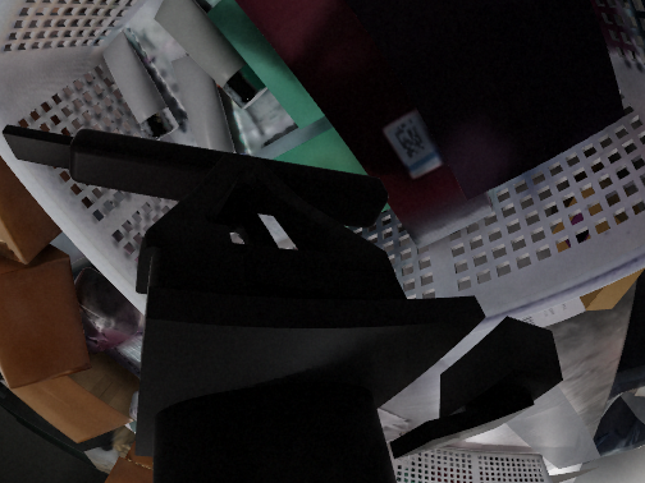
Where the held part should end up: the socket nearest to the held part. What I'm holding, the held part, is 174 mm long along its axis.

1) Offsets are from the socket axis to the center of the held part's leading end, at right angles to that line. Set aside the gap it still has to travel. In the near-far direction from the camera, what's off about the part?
It's too near the camera.
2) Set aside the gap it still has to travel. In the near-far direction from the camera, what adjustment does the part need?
Move it farther from the camera.
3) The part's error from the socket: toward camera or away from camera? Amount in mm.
Toward camera, 12 mm.
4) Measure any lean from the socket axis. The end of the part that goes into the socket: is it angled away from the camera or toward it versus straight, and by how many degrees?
Away from the camera, 14.8°
